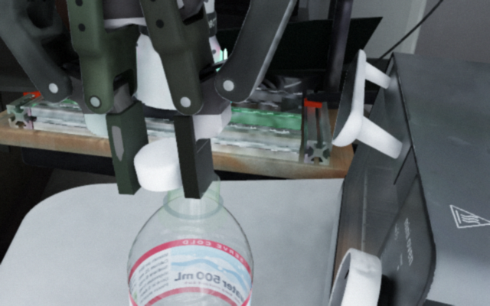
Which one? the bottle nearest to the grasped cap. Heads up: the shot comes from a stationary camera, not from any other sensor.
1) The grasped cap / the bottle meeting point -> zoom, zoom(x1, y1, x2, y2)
zoom(70, 100, 260, 290)
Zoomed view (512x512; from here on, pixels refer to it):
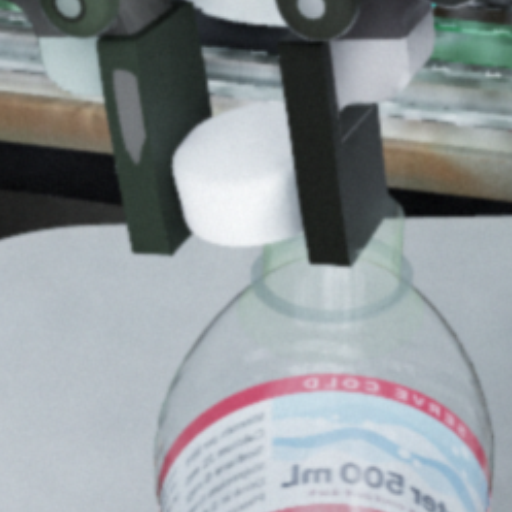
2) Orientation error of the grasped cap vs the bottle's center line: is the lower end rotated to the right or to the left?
Right
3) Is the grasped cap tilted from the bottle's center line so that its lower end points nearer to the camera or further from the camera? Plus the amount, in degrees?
5.5° further
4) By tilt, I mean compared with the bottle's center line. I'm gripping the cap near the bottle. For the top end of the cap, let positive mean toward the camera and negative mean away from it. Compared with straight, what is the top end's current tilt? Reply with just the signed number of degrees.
5.5
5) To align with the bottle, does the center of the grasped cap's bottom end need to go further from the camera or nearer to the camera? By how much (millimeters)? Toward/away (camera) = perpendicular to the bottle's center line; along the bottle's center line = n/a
4.7 mm nearer
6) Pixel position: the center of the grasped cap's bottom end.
(263, 197)
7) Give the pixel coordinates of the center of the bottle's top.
(332, 270)
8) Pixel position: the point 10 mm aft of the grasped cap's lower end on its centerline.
(252, 147)
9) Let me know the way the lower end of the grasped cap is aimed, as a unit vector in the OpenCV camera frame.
[0.10, 0.84, 0.53]
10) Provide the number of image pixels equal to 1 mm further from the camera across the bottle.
3.1
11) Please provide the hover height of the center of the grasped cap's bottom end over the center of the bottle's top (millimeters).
11.9
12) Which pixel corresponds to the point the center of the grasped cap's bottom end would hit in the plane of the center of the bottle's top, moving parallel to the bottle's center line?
(264, 256)
